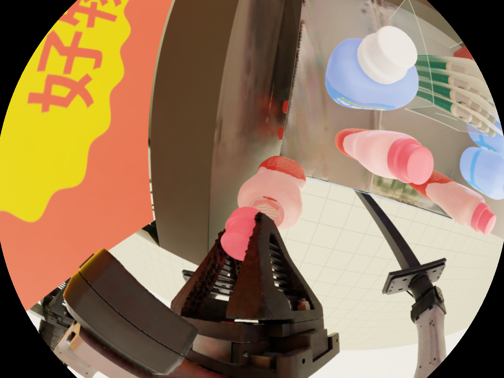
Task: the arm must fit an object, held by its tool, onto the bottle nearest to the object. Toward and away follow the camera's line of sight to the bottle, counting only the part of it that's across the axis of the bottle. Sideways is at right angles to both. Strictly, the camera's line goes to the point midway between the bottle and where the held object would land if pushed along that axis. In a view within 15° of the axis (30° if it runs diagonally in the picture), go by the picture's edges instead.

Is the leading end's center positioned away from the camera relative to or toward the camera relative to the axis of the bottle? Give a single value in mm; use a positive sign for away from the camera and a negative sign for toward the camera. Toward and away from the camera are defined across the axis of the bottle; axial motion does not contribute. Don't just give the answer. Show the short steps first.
Leading end at (250, 226), bottle at (263, 218)
Gap along the axis ≈ 14.5 mm
Pushed straight on, it lands at (255, 217)
Its miss has a component of 3.2 px away from the camera
Scale that way ≈ 0.97 px/mm
Offset = 3.2 / 0.97 = 3.3 mm
=> 3.3
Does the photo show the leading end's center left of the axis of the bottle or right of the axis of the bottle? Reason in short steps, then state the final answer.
Leading end at (250, 226), bottle at (263, 218)
Gap along the axis ≈ 14.5 mm
Pushed straight on, it lands at (255, 217)
Its miss has a component of 7.4 px left
Scale that way ≈ 1.14 px/mm
Offset = 7.4 / 1.14 = 6.5 mm
=> left
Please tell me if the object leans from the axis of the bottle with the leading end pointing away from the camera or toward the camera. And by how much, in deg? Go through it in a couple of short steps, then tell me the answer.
Leading end at (250, 226)
20 mm back along its center line: (241, 241)
If it were straight, that would be at (242, 240)
The difference has a component of 1.9 px away from the camera
At about 1.03 px/mm, that's 1.9 / 1.03 = 1.8 mm
Its rear end leans asin(1.8 / 20) = 5° that way, so its leading end points toward the camera
=> 5° toward
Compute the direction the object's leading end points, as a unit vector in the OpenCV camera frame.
[0.32, -0.40, 0.86]
